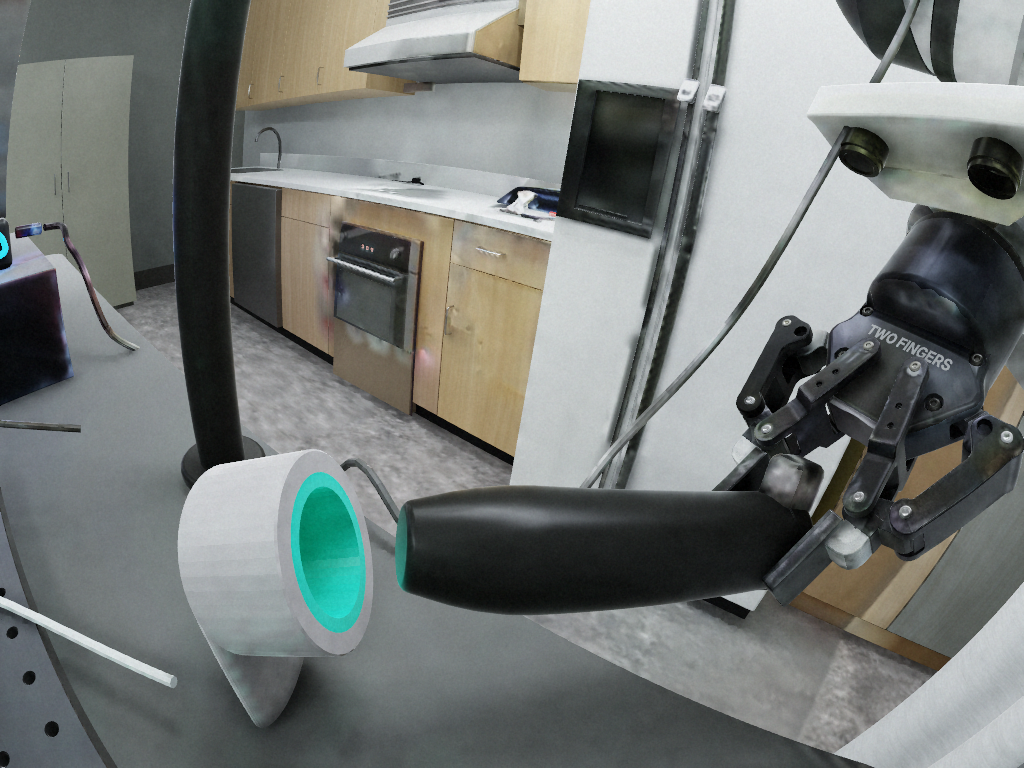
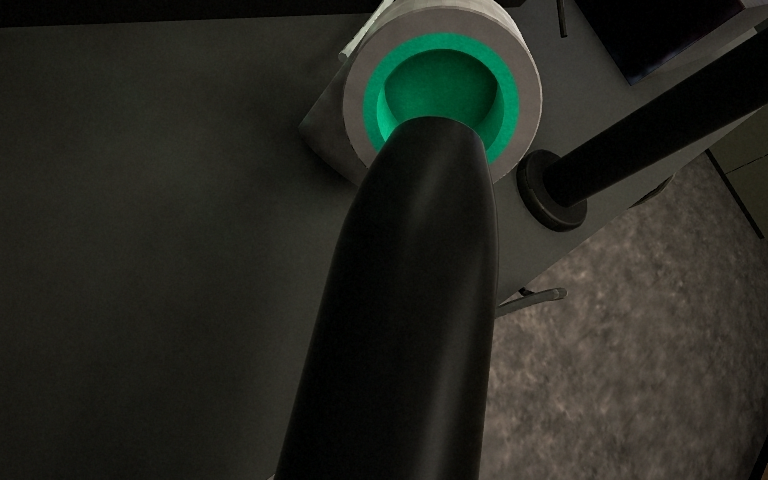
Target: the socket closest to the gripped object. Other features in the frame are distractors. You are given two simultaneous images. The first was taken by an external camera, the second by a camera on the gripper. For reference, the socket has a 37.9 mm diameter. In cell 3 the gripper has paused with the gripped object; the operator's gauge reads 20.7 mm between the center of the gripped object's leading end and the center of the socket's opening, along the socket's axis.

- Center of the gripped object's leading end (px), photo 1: [400, 545]
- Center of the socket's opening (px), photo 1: [333, 552]
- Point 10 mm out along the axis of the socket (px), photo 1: [364, 548]
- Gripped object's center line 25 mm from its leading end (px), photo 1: [488, 549]
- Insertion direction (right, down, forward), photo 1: [-0.98, 0.19, 0.05]
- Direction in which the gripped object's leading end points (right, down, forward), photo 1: [-0.93, -0.13, -0.33]
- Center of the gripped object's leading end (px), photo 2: [437, 143]
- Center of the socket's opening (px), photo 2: [439, 114]
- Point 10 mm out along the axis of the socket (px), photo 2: [439, 127]
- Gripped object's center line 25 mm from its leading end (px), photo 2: [422, 226]
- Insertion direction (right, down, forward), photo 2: [0.10, -0.59, 0.80]
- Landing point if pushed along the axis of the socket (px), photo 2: [438, 113]
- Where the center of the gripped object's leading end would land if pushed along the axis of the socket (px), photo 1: [332, 553]
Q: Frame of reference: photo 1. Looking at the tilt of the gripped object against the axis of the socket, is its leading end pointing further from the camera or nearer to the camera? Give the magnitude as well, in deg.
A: 27° nearer
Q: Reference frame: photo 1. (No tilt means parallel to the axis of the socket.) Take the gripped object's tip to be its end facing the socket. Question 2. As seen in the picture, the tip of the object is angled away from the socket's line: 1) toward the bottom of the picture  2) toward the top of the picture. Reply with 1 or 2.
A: 2
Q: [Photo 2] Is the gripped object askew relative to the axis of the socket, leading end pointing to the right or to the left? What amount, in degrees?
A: 7° right
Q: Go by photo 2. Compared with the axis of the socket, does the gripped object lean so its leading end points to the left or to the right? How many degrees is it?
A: 7° right
